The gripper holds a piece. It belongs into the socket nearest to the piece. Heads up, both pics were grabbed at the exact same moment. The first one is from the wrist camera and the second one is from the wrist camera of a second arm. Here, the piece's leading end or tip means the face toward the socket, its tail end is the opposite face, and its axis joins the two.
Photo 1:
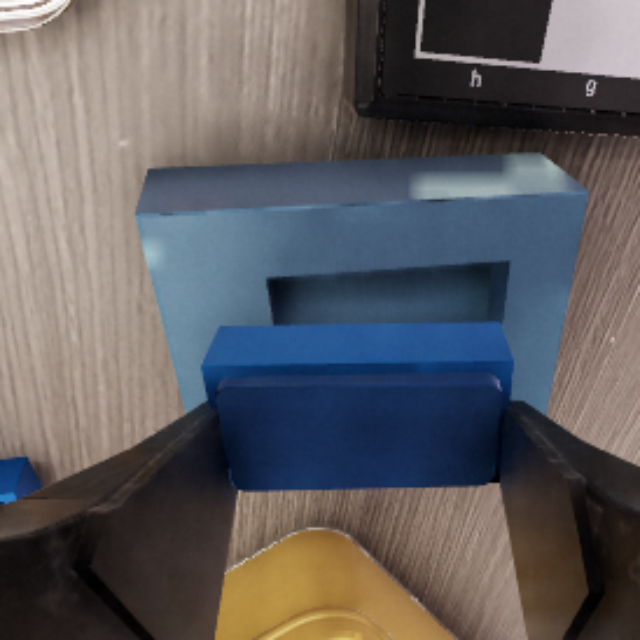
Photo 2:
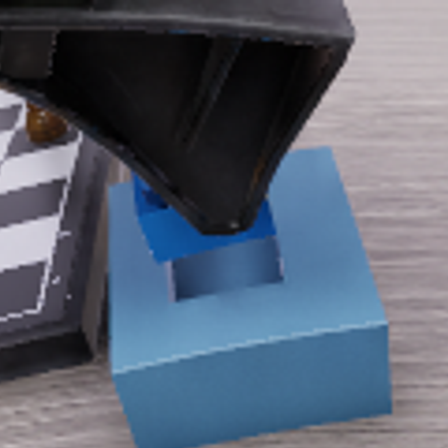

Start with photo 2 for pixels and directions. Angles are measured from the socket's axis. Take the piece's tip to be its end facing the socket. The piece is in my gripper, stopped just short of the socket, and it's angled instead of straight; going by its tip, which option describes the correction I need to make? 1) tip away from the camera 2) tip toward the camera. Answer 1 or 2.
2
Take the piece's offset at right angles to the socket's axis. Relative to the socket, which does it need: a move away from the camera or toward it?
away
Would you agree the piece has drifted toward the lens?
Yes
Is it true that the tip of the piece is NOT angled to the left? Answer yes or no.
yes
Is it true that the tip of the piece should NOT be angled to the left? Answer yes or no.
no
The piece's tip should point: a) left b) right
a
